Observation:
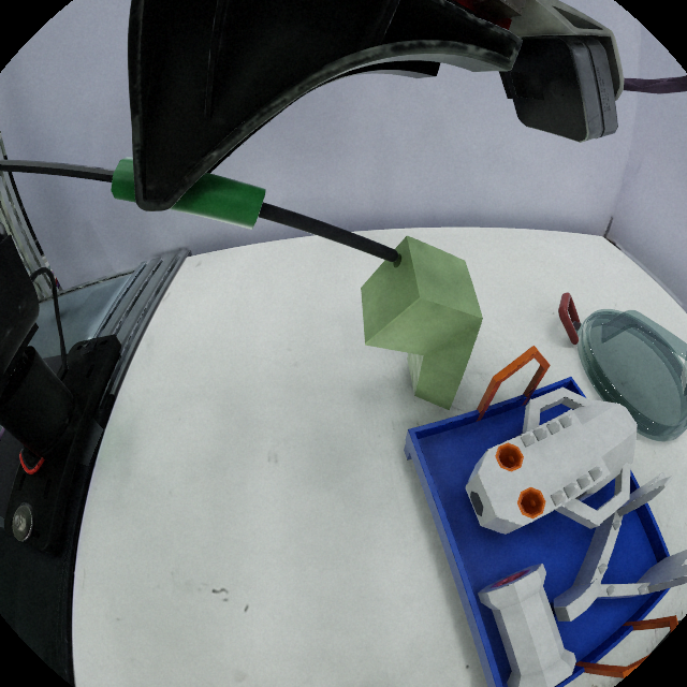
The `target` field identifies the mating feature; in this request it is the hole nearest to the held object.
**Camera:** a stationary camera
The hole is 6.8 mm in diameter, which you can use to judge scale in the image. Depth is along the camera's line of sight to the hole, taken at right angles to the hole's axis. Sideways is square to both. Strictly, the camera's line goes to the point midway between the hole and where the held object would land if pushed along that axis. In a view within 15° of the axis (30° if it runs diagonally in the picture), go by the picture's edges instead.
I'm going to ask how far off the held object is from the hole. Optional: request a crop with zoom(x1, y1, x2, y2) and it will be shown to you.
zoom(350, 200, 460, 310)
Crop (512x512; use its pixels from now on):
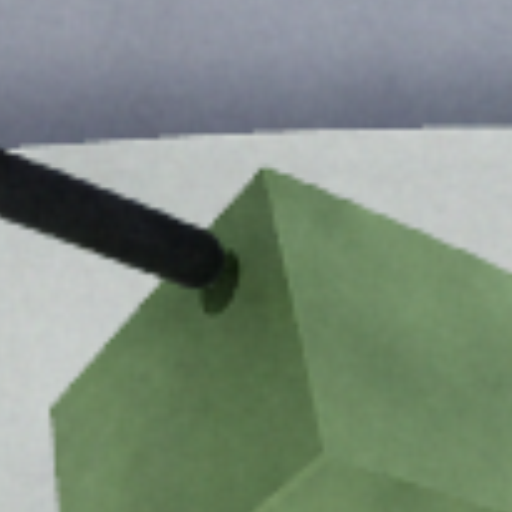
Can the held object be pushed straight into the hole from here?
Not yet. Tilt the held object's back end 2.6° down in the image, pivoting on its leading end. Shift the held object 1 mm down in the image and 2 mm farther from the camera. Then slide it straight in.
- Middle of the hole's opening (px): (220,282)
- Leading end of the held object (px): (218,268)
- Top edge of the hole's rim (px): (231,250)
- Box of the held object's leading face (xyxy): [202, 243, 235, 293]
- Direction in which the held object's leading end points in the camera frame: [0.88, 0.19, 0.44]
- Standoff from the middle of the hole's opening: 2 mm
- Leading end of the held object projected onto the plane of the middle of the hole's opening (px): (235,274)
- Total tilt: 3.1°
